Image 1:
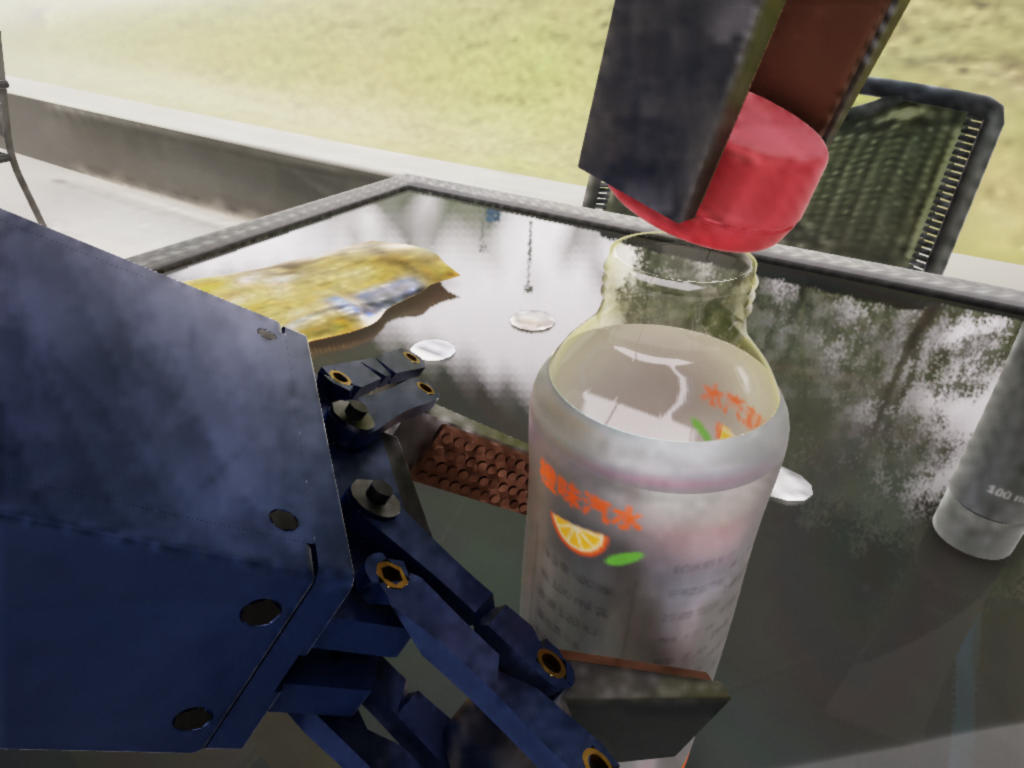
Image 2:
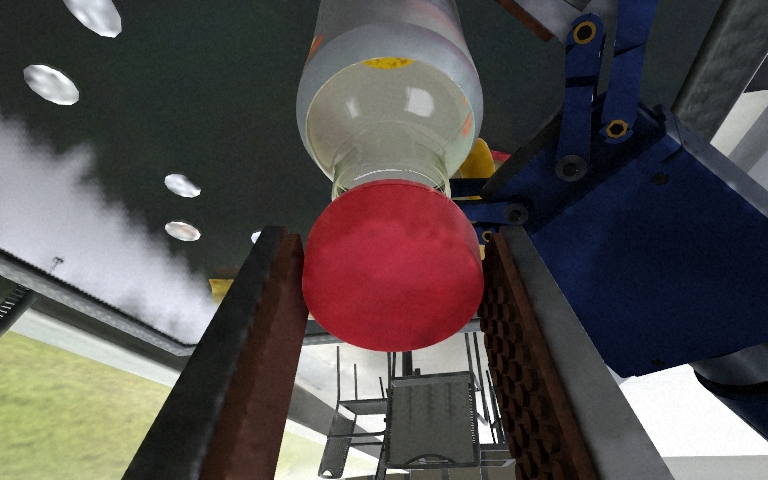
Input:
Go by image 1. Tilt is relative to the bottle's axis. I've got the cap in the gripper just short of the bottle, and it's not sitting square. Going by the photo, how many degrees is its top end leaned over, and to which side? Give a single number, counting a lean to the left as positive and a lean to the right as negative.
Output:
-16°
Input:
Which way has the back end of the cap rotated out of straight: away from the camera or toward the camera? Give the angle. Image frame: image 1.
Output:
Toward the camera, 8°
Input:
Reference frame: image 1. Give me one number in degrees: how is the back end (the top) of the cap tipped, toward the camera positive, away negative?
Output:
+8°
